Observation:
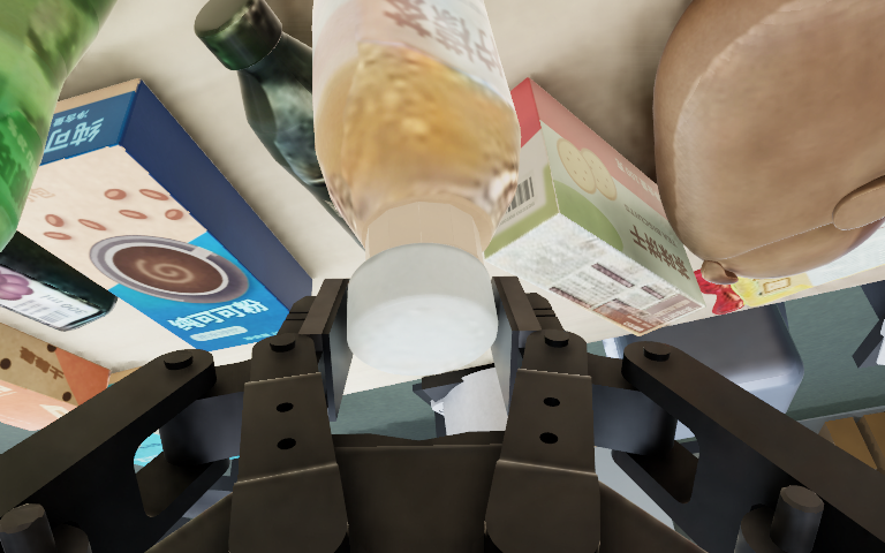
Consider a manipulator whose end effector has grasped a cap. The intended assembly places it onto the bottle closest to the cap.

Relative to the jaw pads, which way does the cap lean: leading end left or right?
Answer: Left
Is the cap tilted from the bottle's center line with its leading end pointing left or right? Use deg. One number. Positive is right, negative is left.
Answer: -1
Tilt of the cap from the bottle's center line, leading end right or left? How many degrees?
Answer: Left, 1°
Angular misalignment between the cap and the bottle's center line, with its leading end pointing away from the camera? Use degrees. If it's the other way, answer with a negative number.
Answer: 5
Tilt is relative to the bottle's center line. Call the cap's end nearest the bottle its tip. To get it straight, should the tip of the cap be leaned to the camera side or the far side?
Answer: Lean it 5° to the camera side.
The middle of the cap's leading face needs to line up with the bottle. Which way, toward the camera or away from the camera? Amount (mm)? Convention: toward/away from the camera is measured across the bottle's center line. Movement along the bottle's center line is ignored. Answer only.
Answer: Away, 2.1 mm
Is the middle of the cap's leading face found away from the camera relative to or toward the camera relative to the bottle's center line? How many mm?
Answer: Toward, 2.1 mm
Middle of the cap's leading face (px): (419,288)
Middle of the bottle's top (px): (425,277)
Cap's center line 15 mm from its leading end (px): (423,335)
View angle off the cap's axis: 53°
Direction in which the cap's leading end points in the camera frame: [-0.09, -0.79, 0.61]
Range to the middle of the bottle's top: 15.9 cm
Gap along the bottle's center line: 4.9 mm
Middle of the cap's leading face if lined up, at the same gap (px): (426,291)
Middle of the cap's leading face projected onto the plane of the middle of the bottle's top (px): (418,273)
